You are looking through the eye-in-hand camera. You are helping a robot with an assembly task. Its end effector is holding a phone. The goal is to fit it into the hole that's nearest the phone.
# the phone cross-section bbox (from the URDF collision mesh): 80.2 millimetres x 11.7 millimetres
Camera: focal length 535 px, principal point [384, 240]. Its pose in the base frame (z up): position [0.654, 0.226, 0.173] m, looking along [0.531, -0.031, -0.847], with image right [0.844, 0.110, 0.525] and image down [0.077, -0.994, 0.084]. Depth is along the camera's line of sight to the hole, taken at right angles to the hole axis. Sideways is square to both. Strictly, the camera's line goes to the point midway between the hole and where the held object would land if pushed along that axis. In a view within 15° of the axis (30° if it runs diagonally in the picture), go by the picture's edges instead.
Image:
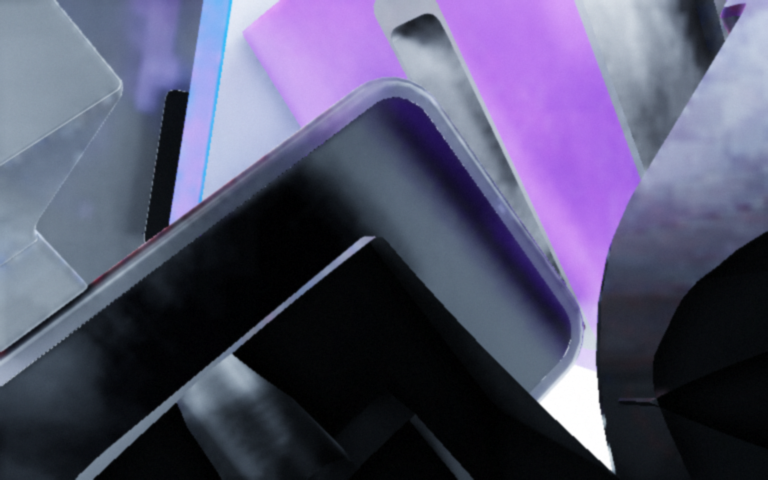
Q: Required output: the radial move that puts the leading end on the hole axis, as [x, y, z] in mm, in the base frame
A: [-1.4, 1.6, -1.9]
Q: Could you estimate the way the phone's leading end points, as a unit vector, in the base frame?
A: [0.71, 0.69, 0.11]
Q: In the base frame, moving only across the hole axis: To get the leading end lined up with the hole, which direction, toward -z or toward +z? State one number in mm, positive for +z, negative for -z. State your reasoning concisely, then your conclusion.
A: Move toward the bottom of the picture ≈ -2.8 mm, along [0.58, -0.64, 0.49]
Move further from the camera ≈ 0.6 mm, along [0.33, -0.37, -0.87]
z: -2.8 × 0.49 + 0.6 × -0.87 = -1.9 mm
Answer: -1.9
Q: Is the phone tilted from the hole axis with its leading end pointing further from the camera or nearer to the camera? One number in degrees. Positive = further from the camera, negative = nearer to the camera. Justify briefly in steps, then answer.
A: If it were straight, the phone would be seen about 57° from end-on
It's seen about 63° from end-on
Its back end leans 63 - 57 = 6° further from the camera, so its leading end points nearer to the camera
Answer: -6
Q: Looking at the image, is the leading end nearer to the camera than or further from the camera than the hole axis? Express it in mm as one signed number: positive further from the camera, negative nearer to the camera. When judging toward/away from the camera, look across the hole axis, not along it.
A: -0.6
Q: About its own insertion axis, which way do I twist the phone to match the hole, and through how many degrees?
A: Clockwise, through 12 degrees.
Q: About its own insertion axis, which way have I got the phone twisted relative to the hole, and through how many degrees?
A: Counterclockwise, through 12 degrees.
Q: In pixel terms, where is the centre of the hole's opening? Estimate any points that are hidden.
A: [495, 193]
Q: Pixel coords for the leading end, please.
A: [500, 204]
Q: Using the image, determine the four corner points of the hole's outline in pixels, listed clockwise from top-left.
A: [387, 31], [434, 8], [589, 333], [536, 319]
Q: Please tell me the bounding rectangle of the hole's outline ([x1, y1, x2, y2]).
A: [387, 8, 589, 333]
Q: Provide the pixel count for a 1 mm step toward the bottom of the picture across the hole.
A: 4.3
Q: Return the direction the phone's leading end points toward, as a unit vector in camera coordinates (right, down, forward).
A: [0.74, -0.62, 0.26]
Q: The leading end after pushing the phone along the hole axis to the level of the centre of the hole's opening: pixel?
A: [504, 200]
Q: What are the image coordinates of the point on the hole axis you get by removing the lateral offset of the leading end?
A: [490, 197]
